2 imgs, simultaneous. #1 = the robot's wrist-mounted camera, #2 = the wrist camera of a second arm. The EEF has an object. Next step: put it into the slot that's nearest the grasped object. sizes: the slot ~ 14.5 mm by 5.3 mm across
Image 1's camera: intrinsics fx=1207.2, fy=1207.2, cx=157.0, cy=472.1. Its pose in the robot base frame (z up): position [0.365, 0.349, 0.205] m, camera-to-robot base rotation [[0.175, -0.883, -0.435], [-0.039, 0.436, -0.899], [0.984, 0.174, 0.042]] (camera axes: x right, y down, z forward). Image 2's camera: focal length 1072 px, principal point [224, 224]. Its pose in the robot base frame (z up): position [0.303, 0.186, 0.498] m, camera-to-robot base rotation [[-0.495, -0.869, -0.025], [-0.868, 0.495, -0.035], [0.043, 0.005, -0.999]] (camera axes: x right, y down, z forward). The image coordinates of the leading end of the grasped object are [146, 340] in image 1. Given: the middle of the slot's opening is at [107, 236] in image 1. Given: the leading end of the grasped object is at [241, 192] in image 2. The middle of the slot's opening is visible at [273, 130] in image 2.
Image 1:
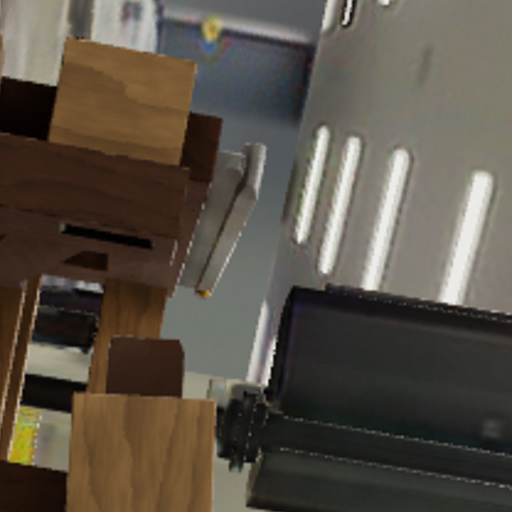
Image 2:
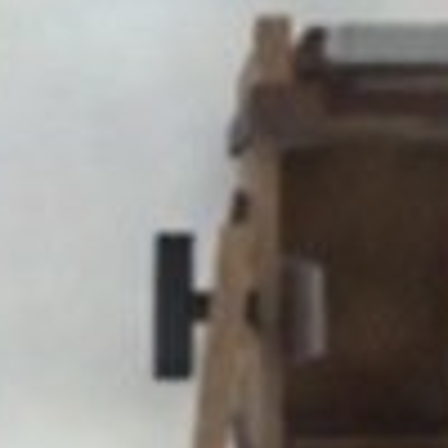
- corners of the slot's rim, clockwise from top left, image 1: [63, 224], [150, 240], [149, 248], [64, 233]
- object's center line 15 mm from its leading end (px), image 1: [142, 432]
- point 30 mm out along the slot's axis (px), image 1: [75, 413]
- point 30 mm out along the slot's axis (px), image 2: [274, 237]
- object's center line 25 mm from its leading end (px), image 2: [230, 283]
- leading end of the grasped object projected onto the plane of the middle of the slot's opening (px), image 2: [240, 128]
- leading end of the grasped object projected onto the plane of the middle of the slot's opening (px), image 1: [165, 233]

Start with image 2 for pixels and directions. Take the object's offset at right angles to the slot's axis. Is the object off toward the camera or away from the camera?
toward the camera

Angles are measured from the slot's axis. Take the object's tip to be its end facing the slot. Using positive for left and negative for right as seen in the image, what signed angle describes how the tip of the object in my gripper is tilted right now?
-7.7°

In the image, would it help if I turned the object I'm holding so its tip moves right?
No

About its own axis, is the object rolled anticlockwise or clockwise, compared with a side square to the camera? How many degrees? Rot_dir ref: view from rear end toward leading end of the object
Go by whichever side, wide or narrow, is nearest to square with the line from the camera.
Hard to tell from this view: somewhere between 12.0° clockwise and 35.0° anticlockwise. A closer look or another angle would help.

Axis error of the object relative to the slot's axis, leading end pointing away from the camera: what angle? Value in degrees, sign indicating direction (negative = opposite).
7.8
